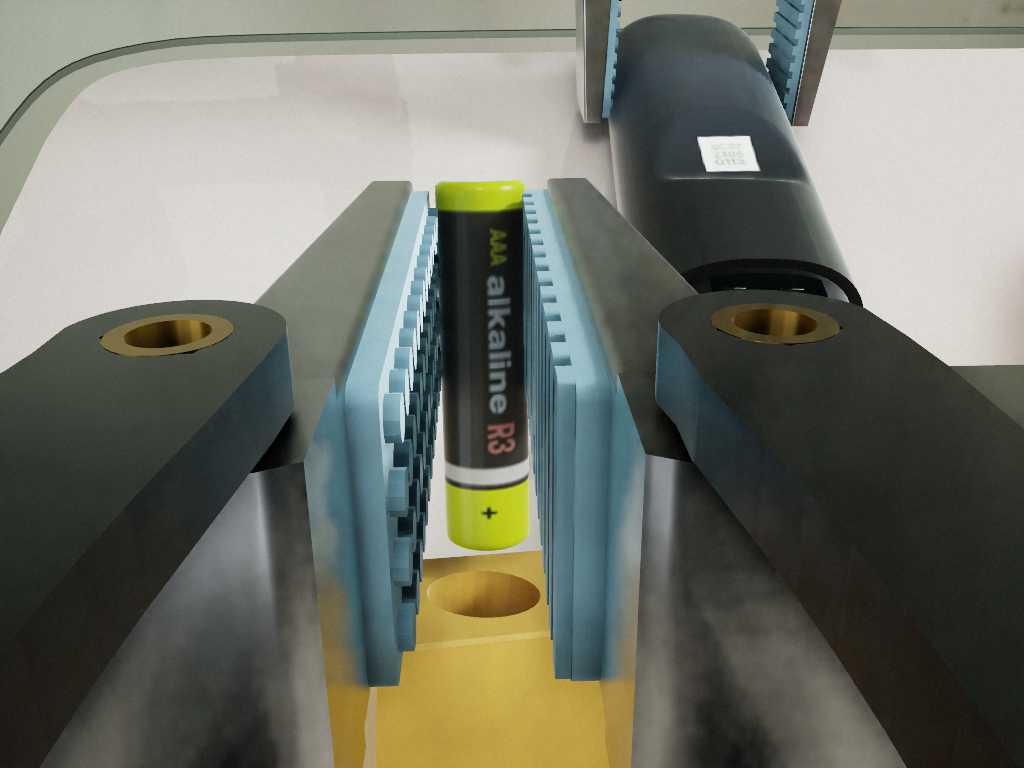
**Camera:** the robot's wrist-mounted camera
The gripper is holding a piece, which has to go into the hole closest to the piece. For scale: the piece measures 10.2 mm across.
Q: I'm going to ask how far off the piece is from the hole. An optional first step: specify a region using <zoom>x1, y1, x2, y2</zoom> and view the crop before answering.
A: <zoom>310, 240, 770, 700</zoom>
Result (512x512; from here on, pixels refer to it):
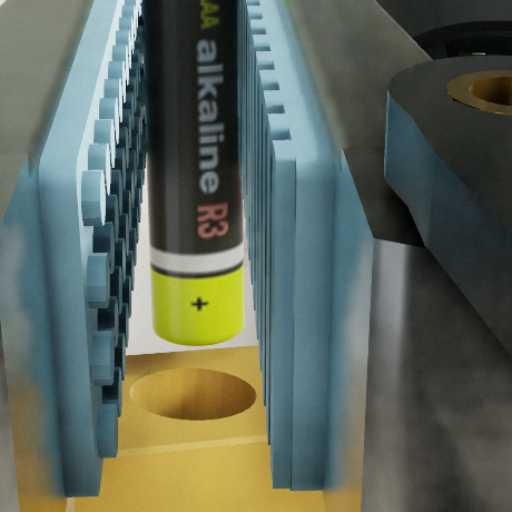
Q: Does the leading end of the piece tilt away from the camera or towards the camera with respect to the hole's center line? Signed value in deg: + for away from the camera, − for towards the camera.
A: 2
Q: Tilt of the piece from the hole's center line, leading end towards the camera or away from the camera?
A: Away
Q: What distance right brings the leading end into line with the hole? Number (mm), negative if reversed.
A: -0.3
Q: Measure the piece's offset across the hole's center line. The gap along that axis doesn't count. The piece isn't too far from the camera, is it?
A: Yes, it is.
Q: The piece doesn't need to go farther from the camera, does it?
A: No, it doesn't.
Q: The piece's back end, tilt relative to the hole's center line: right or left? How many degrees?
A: 3° left
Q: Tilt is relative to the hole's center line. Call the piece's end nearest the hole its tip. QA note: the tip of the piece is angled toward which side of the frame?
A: Right
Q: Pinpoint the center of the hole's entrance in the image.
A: (193, 392)
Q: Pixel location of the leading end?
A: (198, 338)
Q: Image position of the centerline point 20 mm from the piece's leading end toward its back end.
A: (194, 164)
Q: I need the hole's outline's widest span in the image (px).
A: 126
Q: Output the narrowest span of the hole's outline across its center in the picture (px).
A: 52
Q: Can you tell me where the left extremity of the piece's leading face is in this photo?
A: (153, 339)
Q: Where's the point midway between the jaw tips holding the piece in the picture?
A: (190, 52)
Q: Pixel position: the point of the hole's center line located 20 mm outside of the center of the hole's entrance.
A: (200, 208)
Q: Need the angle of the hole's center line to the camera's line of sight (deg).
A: 66
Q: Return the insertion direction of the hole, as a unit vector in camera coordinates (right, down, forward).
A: [-0.04, 0.98, 0.20]
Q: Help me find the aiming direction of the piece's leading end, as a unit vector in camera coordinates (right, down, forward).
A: [0.01, 0.97, 0.24]
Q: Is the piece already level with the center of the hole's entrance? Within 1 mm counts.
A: No
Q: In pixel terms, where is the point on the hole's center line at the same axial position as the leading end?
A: (194, 365)
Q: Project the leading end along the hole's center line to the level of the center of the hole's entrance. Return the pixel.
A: (197, 365)
